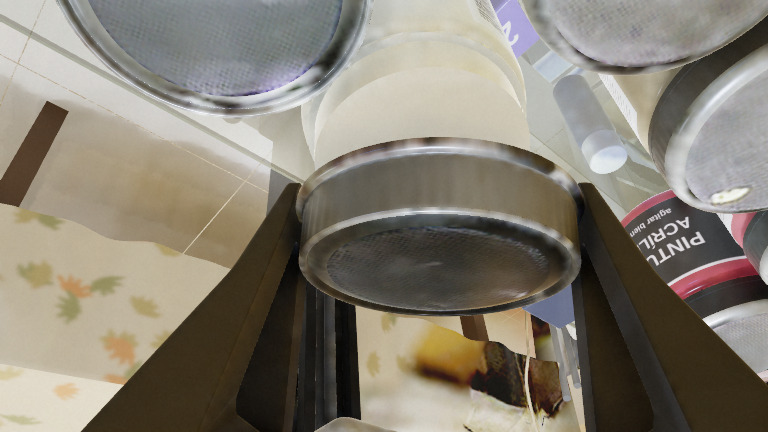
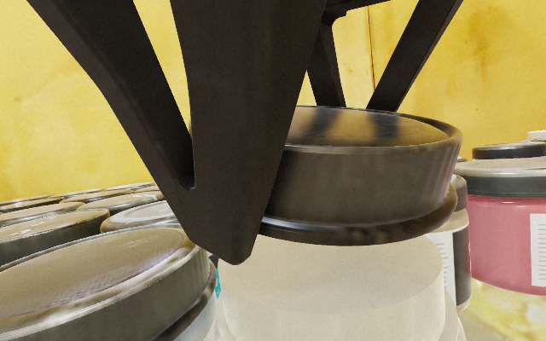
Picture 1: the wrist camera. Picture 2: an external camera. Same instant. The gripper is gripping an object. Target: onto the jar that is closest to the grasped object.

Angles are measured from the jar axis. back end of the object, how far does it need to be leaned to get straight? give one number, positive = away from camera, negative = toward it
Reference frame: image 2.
+15°
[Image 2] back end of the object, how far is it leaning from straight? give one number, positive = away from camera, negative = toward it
-15°
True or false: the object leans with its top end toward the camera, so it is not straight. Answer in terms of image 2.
True
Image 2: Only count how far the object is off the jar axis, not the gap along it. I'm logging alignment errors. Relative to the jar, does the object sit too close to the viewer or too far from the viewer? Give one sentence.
It sits too far from the viewer.
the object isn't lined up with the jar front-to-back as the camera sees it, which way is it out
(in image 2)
back, away from the camera
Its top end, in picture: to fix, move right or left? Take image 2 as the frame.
left
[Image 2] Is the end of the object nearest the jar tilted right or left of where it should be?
left
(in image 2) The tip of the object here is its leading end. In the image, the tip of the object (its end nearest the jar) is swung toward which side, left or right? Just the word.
left
